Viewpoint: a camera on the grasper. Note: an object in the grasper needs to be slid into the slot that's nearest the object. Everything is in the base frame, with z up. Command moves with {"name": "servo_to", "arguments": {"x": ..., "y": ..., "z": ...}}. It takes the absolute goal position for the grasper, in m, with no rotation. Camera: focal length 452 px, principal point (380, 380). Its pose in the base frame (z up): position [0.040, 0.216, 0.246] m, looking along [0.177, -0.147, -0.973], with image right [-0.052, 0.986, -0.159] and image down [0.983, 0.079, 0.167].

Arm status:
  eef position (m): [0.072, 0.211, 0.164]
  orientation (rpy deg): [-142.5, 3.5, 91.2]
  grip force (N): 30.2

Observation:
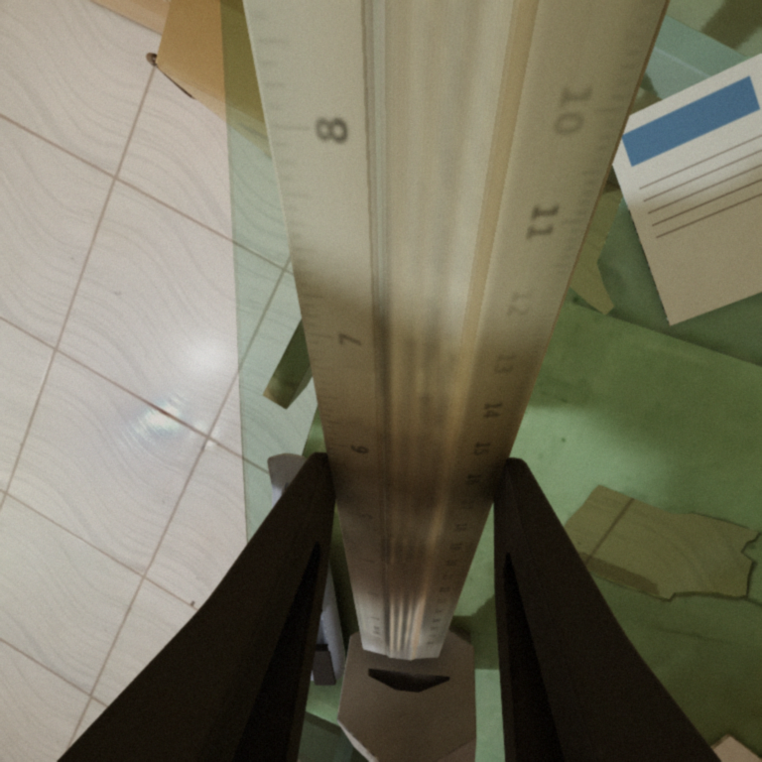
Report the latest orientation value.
[-142.5, 3.5, 91.2]
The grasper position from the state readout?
[0.072, 0.211, 0.164]
